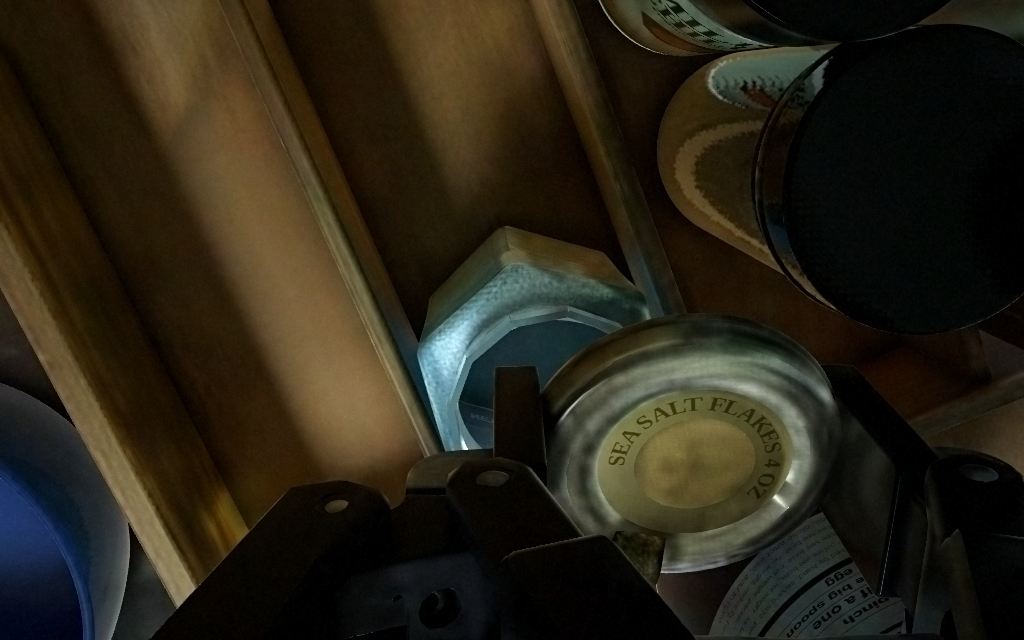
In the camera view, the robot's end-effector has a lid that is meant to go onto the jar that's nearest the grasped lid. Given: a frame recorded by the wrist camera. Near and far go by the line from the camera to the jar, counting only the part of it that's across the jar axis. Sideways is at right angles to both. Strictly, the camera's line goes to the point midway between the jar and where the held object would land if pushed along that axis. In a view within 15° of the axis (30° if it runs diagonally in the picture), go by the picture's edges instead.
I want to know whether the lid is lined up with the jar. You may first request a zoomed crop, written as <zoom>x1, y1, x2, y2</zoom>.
<zoom>370, 50, 960, 640</zoom>
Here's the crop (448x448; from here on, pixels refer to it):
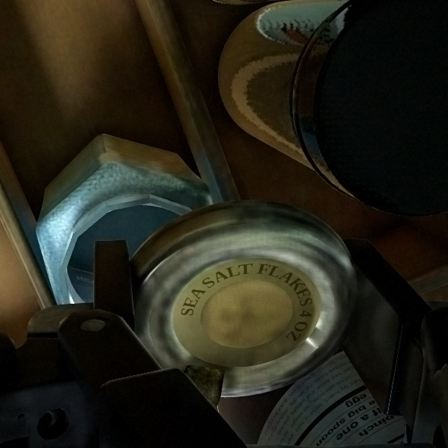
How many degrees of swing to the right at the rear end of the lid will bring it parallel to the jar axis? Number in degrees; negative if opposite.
+10
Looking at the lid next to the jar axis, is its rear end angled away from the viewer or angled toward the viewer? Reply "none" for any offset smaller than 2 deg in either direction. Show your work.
If it were straight, the lid would be seen about 24° from end-on
It's seen about 43° from end-on
Its rear end leans 43 - 24 = 19° away from the viewer, so its leading end points toward the viewer
Final answer: away
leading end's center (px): x=235, y=295
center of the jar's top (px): x=142, y=279
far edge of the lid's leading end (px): x=274, y=368
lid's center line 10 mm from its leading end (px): x=243, y=328
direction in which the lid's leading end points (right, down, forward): [-0.03, -0.57, 0.82]
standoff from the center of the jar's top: 31.9 mm
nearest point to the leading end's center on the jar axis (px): x=159, y=328
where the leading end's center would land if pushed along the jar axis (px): x=206, y=252
